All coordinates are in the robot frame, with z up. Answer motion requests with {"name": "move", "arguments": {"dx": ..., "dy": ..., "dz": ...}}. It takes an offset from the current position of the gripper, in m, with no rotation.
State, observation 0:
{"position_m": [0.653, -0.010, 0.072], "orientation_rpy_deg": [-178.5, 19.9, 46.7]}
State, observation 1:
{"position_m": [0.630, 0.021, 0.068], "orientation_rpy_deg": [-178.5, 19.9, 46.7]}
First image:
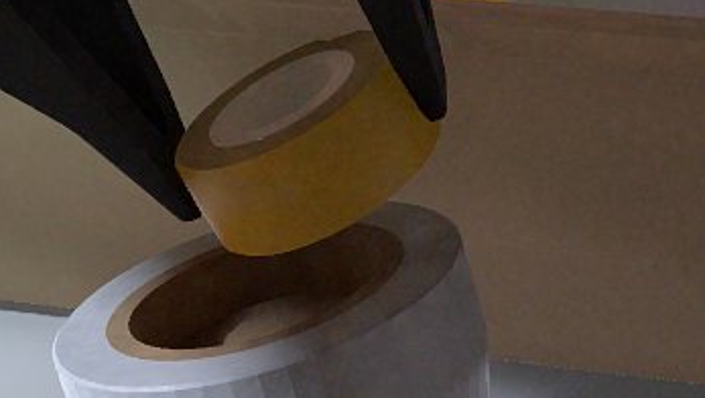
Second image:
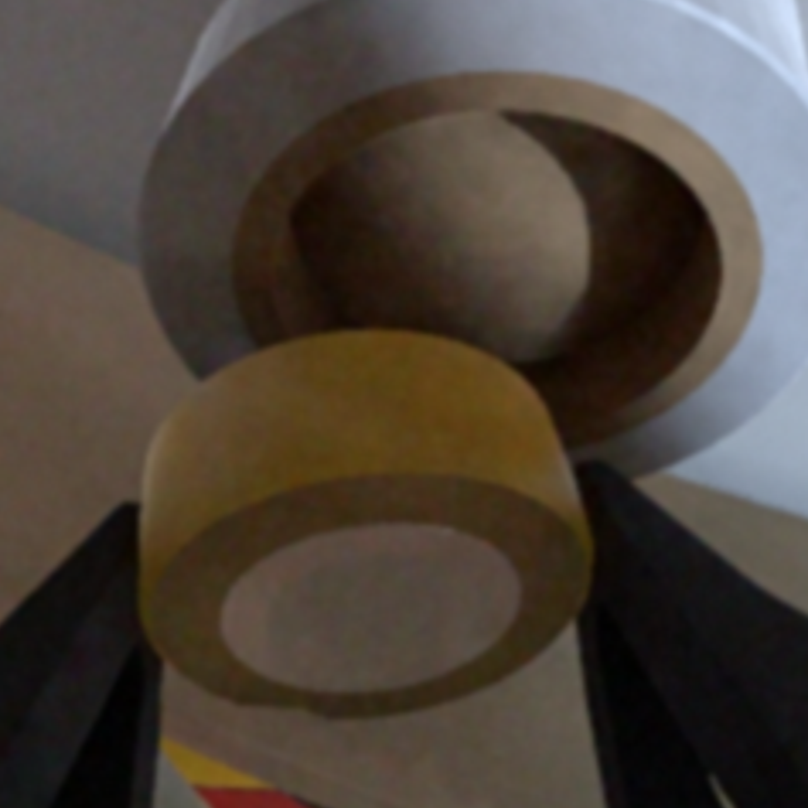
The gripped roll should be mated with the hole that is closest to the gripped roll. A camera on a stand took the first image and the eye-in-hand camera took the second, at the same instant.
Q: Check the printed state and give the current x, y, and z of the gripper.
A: [0.630, 0.021, 0.068]
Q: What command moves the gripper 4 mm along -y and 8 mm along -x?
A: {"name": "move", "arguments": {"dx": -0.008, "dy": -0.004, "dz": 0.000}}
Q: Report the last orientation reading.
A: [-178.5, 19.9, 46.7]
